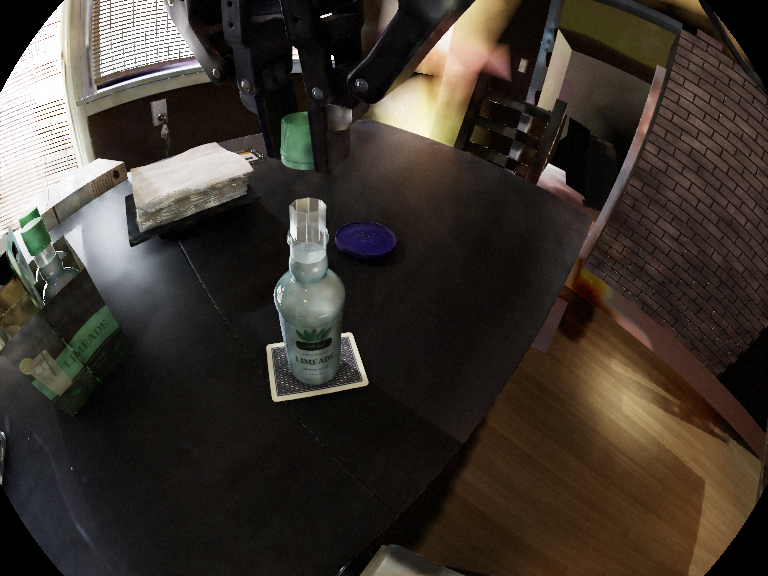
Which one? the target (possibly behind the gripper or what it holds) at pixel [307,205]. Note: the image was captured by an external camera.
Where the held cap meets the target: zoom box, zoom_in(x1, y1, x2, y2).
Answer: zoom_in(220, 100, 360, 240)
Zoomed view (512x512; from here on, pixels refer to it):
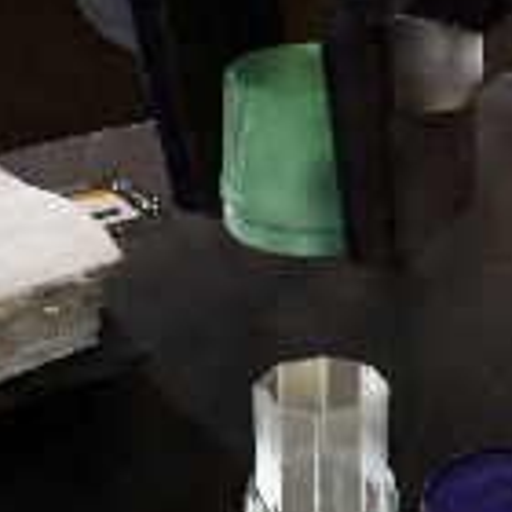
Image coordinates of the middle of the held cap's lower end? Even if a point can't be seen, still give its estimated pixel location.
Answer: (314, 217)
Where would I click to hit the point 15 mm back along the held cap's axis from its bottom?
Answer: (317, 117)
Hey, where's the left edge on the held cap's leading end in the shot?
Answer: (225, 219)
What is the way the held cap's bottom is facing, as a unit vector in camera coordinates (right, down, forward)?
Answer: [-0.16, 0.66, 0.74]
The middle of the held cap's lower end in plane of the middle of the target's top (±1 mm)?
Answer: No
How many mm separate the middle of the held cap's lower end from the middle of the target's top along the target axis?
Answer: 27.5 mm
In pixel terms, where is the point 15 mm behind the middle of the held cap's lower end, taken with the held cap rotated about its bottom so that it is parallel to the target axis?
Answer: (317, 114)
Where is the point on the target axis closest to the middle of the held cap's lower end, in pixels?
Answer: (323, 215)
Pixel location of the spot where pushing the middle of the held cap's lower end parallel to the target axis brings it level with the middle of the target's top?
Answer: (312, 388)
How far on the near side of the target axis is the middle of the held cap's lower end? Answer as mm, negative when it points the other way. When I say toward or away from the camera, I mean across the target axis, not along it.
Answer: 0.9
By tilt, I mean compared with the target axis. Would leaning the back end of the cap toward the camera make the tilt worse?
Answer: Yes
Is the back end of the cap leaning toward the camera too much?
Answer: Yes
